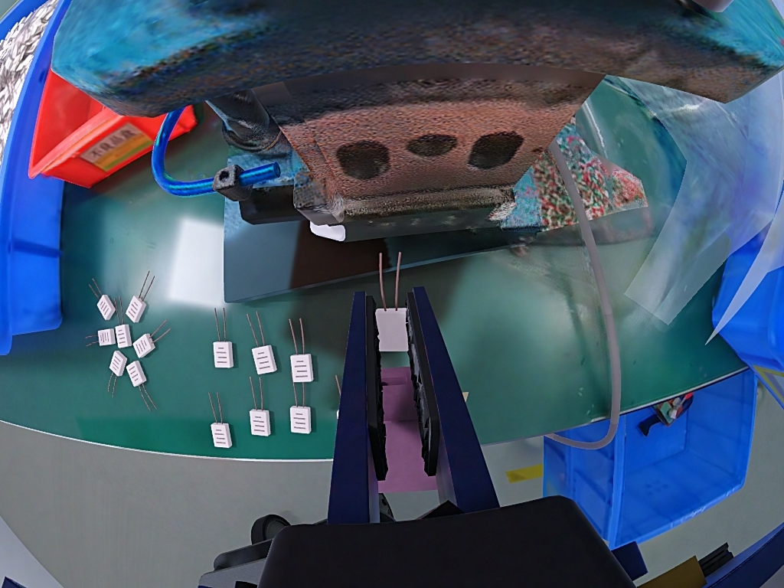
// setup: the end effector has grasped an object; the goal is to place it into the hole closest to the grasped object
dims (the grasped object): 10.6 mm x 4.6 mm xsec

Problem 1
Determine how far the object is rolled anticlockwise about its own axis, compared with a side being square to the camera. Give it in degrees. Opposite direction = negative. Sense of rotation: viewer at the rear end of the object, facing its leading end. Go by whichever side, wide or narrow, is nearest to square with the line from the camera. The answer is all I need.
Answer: -9
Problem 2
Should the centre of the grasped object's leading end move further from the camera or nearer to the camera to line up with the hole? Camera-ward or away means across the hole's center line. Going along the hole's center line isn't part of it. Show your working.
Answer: Leading end at (394, 348), hole at (392, 381)
Gap along the axis ≈ 16.6 mm
Pushed straight in, it lands at (397, 387)
Its miss has a component of 6.8 px nearer to the camera
Scale that way ≈ 1.46 px/mm
Offset = 6.8 / 1.46 = 4.7 mm
Answer: Further
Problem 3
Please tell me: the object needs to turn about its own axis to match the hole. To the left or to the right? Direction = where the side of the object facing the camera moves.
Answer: Right
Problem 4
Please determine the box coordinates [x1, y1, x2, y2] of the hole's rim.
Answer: [377, 376, 407, 386]
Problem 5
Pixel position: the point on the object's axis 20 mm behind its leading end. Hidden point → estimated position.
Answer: (389, 295)
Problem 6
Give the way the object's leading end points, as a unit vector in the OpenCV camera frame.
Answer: [0.07, 0.93, 0.35]
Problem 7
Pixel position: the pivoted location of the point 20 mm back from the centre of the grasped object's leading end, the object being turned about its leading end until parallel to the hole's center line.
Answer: (389, 294)
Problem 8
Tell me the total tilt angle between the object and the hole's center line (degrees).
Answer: 1
